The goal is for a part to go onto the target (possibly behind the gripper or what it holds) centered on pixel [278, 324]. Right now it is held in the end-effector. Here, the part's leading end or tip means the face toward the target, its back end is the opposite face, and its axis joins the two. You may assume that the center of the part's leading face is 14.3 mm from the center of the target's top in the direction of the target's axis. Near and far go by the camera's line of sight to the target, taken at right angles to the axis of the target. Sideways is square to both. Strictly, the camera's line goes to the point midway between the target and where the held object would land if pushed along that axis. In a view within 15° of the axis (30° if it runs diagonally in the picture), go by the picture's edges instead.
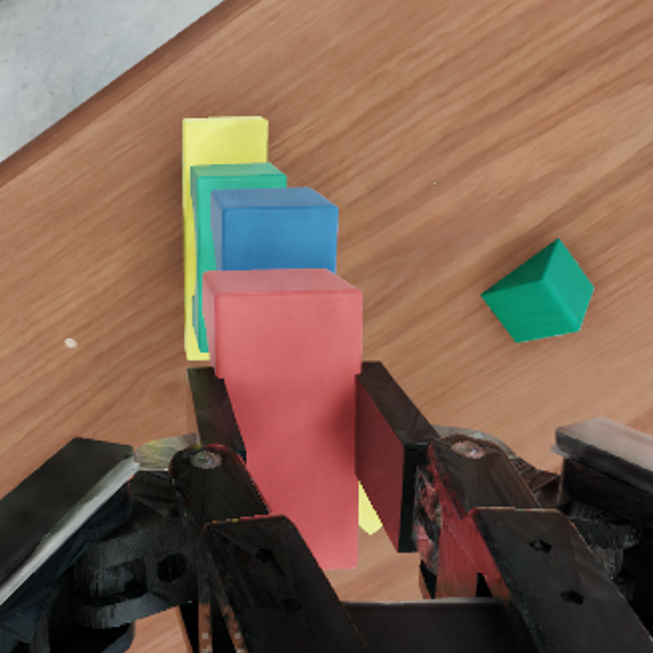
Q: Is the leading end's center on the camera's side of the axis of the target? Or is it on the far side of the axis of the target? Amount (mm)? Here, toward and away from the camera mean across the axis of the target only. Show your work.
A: Leading end at (264, 392), target at (278, 324)
Gap along the axis ≈ 14.3 mm
Pushed straight on, it lands at (255, 368)
Its miss has a component of 31.1 px away from the camera
Scale that way ≈ 3.62 px/mm
Offset = 31.1 / 3.62 = 8.6 mm
Answer: far side, 8.6 mm
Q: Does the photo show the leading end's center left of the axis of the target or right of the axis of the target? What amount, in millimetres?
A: left, 10.2 mm
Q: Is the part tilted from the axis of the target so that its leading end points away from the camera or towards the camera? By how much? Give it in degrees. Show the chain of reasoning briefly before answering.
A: If it were straight, the part would be seen about 26° from end-on
It's seen about 20° from end-on
Its back end leans 26 - 20 = 6° towards the camera, so its leading end points away from the camera
Answer: away, 6°
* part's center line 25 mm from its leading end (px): (284, 429)
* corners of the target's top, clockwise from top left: (221, 208), (341, 205), (329, 430), (220, 433)
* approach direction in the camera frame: [0.00, -0.28, 0.96]
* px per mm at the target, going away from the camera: 3.7
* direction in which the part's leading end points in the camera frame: [0.01, -0.16, 0.99]
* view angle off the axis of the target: 22°
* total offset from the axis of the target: 13.3 mm
